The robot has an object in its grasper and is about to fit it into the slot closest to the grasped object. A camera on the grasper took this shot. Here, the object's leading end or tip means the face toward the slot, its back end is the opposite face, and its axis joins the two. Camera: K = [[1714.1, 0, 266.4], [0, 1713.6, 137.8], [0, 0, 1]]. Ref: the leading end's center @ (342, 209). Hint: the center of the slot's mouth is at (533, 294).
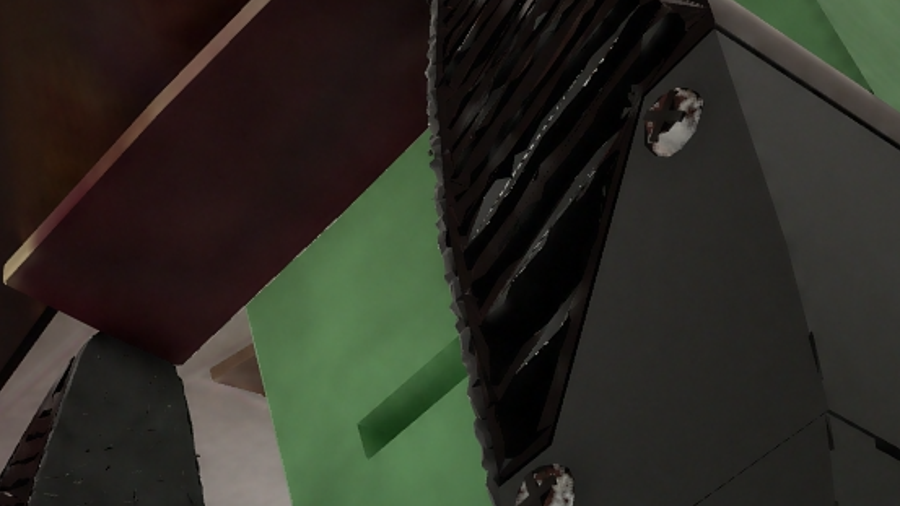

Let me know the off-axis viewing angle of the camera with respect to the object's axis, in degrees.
61°
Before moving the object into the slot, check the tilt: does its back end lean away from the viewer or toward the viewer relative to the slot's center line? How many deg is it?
away, 7°
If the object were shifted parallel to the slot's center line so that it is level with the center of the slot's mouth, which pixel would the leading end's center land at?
(528, 279)
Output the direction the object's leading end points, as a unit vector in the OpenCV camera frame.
[0.79, 0.44, 0.43]
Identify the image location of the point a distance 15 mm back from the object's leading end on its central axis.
(229, 147)
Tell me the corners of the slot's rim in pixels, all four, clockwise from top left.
(356, 424), (725, 103), (745, 140), (367, 461)
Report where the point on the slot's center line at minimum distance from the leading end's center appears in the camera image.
(347, 225)
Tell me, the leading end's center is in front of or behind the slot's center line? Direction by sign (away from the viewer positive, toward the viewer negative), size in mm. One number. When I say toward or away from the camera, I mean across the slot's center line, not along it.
+1.8
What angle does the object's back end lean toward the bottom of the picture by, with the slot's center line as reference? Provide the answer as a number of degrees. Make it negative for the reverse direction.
-7
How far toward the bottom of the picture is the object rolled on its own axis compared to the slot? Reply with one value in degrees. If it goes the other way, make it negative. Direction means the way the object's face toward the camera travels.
+1
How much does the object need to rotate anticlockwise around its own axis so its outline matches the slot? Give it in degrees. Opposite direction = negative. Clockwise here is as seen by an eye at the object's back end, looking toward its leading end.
+1
